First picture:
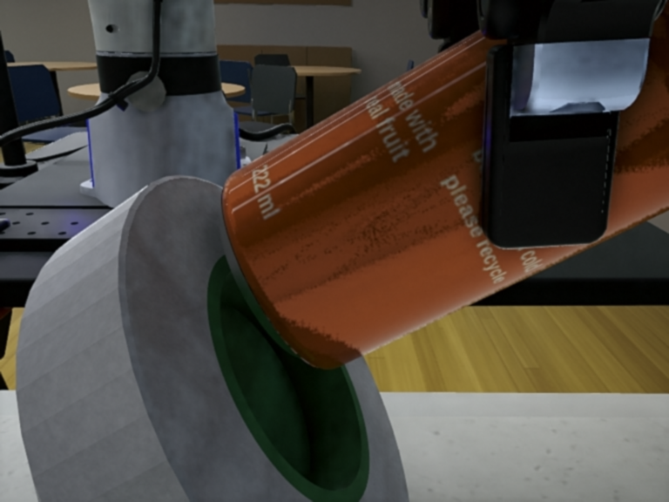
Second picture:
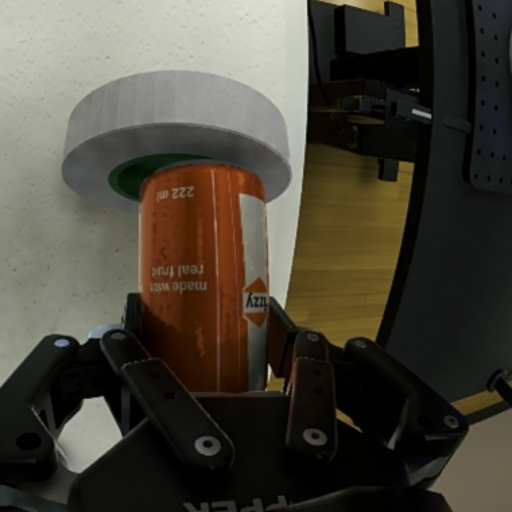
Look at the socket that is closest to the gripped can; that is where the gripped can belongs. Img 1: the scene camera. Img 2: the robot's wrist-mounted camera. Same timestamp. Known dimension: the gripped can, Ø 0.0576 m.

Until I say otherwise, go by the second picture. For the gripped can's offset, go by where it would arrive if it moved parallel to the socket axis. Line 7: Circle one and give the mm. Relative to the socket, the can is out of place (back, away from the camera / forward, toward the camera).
Forward, toward the camera, 21.3 mm

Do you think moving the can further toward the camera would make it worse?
Yes

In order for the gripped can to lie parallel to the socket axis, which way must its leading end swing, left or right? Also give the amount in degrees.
2° right

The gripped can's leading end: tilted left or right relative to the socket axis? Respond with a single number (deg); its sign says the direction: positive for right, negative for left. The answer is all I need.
-2

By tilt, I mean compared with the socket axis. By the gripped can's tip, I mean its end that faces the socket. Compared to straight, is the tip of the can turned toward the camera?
Yes

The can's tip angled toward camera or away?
toward

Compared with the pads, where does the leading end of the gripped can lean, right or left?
Left

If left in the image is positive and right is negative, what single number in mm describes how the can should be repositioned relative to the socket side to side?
+12.5 mm
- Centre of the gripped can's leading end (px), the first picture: (269,278)
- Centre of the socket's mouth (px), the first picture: (298,369)
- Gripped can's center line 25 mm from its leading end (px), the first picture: (351,235)
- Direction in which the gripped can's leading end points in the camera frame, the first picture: [-0.87, 0.45, 0.19]
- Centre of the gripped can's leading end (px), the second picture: (201,177)
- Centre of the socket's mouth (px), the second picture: (176,184)
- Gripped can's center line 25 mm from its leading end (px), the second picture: (203,229)
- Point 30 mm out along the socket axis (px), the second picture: (175,239)
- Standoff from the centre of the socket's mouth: 5.0 mm
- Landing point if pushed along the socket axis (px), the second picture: (201,167)
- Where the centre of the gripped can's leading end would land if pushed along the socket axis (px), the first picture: (254,287)
